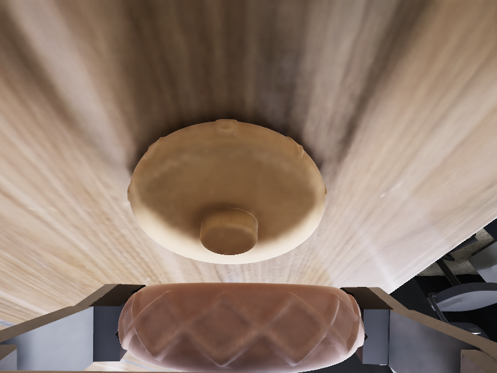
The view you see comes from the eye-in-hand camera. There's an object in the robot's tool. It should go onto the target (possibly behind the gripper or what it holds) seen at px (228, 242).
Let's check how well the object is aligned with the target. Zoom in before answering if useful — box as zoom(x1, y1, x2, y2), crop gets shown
zoom(50, 73, 350, 373)
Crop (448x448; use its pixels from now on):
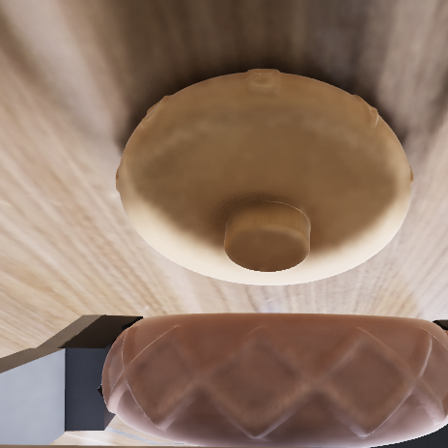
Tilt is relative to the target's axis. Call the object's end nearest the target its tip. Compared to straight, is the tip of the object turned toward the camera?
Yes
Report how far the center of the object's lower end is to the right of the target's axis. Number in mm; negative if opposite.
+6
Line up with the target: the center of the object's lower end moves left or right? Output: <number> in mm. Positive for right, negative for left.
-6
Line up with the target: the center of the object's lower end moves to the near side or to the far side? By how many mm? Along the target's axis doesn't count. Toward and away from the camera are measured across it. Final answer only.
1 mm to the far side
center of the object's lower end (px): (288, 320)
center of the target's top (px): (266, 252)
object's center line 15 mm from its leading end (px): (287, 394)
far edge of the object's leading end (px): (285, 324)
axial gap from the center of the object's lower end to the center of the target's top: 19 mm
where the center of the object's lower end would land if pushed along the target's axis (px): (288, 252)
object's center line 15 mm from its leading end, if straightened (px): (288, 394)
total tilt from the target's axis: 18°
